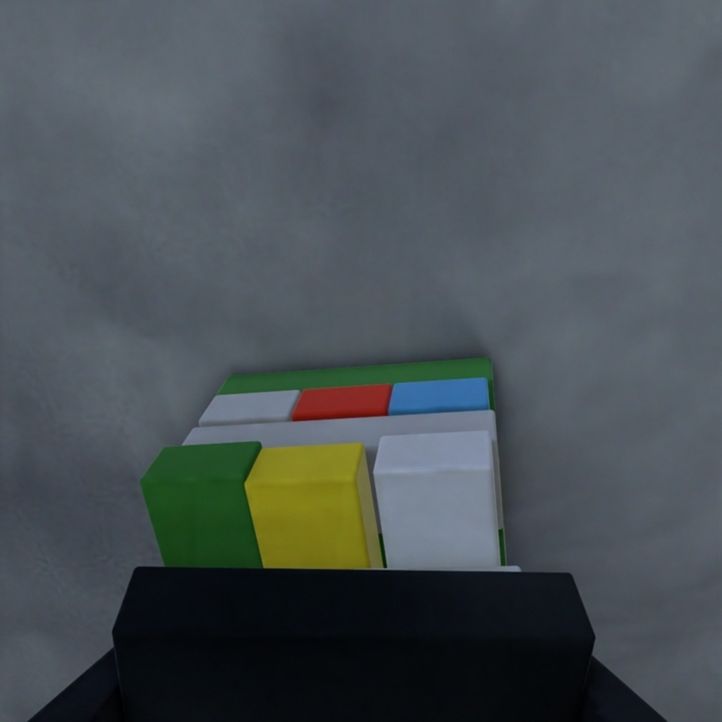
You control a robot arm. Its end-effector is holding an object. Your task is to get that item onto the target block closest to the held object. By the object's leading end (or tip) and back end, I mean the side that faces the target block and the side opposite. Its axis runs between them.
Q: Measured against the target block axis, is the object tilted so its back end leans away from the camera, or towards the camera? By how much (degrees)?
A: away, 1°
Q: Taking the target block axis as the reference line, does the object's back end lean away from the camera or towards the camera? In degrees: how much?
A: away, 1°
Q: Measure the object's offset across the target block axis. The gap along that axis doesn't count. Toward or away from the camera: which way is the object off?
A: Toward the camera
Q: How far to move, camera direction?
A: 2 mm away from the camera.
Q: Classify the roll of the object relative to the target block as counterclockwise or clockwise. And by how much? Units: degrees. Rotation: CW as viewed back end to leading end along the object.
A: clockwise, 10°
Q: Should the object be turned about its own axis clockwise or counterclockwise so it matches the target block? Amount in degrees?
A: counterclockwise, 10°
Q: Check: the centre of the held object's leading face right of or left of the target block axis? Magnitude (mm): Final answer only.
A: right, 9 mm
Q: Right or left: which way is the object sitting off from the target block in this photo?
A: right
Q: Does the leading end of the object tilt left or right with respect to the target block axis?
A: left
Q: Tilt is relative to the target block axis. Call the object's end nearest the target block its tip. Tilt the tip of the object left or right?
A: Right
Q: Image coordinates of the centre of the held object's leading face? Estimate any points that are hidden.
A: [353, 618]
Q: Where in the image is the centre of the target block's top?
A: [307, 525]
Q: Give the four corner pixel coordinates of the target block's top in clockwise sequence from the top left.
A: [240, 481], [357, 476], [372, 568], [261, 571]
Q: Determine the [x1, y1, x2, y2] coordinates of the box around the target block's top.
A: [240, 476, 372, 571]
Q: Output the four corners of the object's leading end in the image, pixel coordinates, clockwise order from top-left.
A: [133, 563], [572, 569], [551, 668], [147, 664]
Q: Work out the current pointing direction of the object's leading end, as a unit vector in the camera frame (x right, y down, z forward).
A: [-0.02, -0.45, 0.89]
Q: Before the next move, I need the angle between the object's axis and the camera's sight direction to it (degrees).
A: 46°
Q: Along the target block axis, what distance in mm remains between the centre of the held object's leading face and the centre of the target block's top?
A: 18 mm
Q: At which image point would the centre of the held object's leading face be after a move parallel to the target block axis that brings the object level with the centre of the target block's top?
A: [370, 529]
